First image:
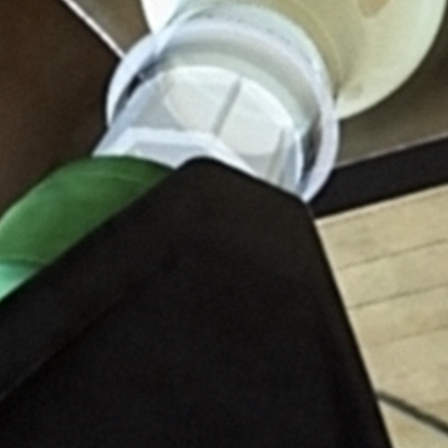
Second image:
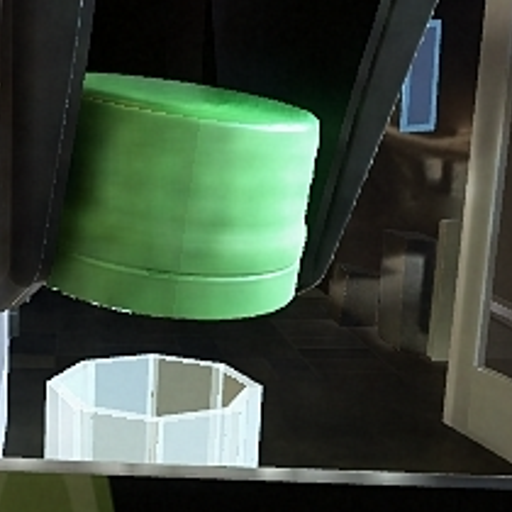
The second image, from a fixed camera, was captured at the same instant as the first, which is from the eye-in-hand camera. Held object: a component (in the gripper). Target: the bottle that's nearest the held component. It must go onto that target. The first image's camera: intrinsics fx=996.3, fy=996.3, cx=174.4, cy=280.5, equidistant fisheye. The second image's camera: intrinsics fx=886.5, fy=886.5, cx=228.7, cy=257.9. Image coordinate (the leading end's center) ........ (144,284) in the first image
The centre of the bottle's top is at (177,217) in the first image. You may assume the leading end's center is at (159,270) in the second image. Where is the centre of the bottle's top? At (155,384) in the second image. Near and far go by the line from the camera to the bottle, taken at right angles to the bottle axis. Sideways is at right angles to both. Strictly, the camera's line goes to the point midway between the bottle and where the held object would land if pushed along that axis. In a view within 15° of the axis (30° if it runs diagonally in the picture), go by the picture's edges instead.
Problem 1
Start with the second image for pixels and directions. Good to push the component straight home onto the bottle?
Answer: Not yet. Swing the component's tail end 5.3° left and 6.2° away from the camera, pivoting on its leading end. Then slide it straight on.
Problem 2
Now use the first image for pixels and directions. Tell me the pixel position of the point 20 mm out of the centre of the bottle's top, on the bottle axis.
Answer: (113,351)
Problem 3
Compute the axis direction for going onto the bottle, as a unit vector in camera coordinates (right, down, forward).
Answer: [0.26, -0.60, 0.76]
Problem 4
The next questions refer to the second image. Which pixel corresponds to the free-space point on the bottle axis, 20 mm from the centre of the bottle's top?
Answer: (164,177)
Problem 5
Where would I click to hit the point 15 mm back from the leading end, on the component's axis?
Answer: (181,111)
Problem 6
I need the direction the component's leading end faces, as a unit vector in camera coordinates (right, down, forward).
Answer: [-0.15, 0.95, 0.27]
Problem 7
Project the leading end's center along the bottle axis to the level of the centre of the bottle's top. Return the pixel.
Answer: (154,384)
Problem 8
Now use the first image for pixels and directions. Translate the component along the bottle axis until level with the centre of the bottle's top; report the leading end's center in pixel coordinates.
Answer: (177,215)
